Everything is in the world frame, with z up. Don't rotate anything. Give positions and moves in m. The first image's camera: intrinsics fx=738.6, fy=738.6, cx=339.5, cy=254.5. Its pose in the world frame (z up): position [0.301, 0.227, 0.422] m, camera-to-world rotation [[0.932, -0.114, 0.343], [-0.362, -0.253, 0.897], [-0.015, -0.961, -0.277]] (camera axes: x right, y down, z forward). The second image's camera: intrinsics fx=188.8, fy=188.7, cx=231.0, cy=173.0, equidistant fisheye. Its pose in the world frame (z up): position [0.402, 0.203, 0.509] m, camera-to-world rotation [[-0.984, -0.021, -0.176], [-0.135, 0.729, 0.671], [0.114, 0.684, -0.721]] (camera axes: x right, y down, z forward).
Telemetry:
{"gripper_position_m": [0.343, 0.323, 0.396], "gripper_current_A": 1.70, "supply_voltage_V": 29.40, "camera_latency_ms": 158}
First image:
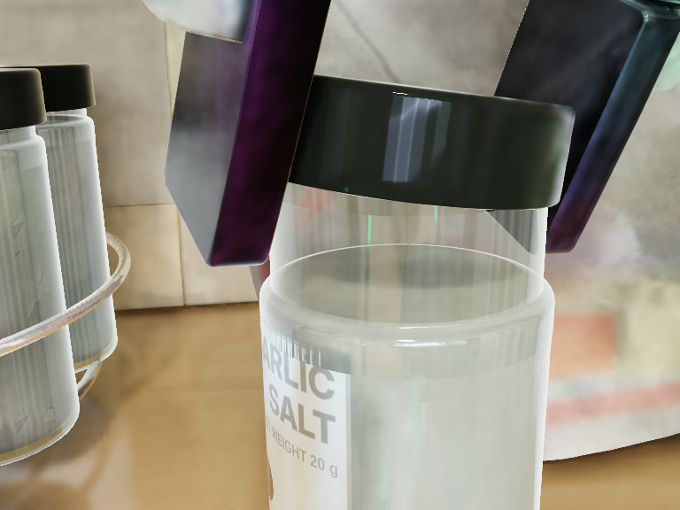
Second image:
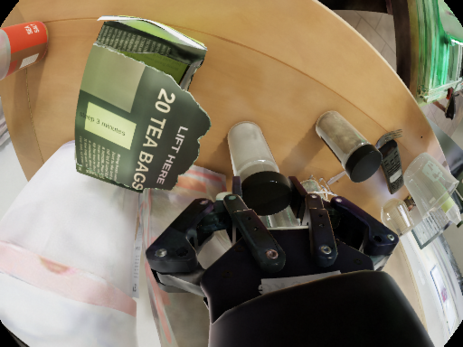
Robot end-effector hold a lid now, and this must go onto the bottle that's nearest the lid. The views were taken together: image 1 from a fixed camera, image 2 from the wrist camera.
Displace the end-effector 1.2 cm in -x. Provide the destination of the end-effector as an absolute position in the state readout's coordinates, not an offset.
[0.331, 0.323, 0.396]
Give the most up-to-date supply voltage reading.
29.40 V
